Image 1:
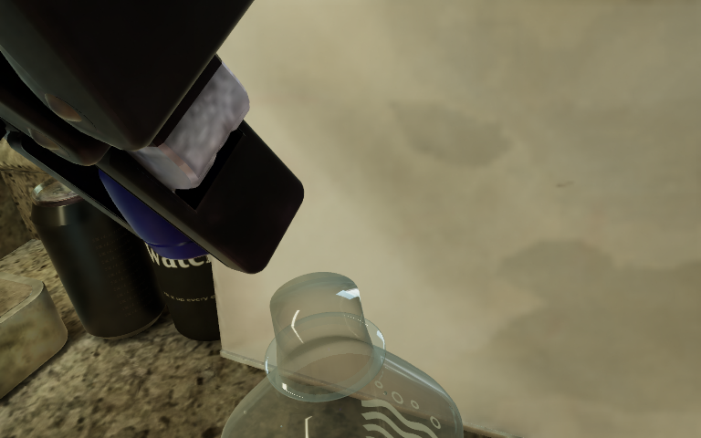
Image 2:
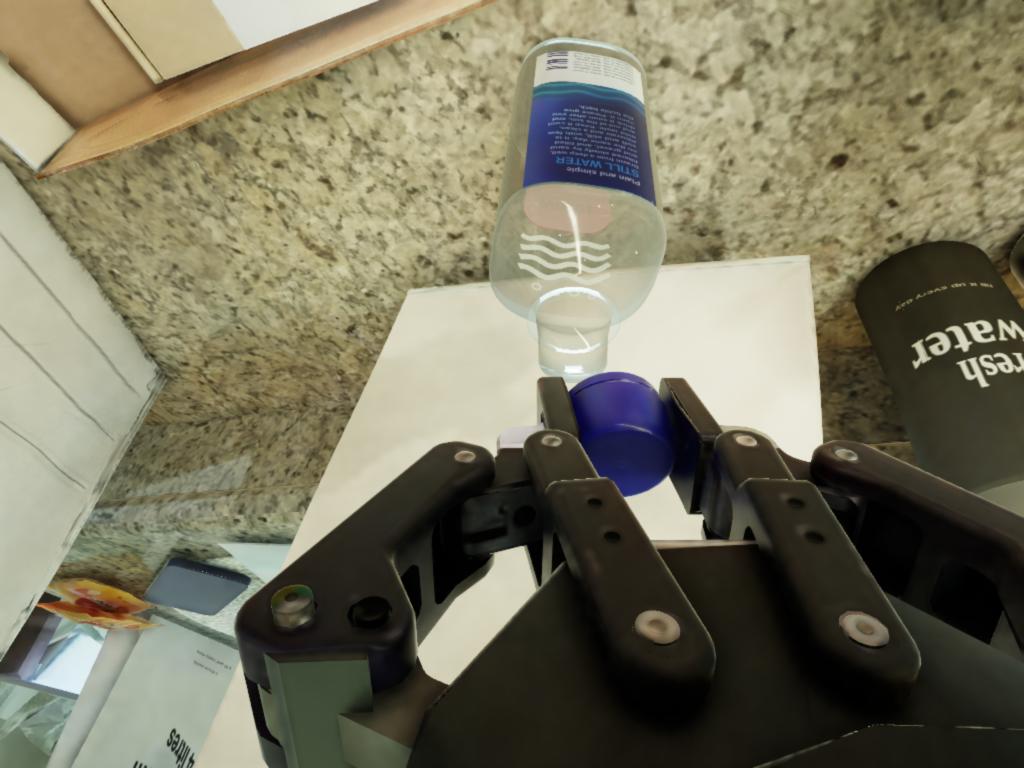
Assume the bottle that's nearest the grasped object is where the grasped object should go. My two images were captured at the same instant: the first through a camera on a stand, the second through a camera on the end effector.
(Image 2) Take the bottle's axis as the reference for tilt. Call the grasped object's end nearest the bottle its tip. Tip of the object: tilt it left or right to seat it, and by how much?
Right by 6°
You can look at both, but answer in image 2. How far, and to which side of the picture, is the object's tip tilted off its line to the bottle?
6° to the left
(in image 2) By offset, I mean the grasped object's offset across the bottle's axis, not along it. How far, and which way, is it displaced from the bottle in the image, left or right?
11.2 mm right
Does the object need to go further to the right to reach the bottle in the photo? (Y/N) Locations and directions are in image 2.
N
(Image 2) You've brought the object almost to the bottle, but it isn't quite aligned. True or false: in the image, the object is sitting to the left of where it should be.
False
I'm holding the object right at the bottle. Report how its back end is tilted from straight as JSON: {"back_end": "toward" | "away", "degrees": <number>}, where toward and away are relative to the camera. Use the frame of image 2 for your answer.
{"back_end": "toward", "degrees": 12}
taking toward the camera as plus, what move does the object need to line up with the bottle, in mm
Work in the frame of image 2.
-14.7 mm
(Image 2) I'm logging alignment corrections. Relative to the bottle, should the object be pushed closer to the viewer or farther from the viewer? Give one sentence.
It should be pushed farther from the viewer.
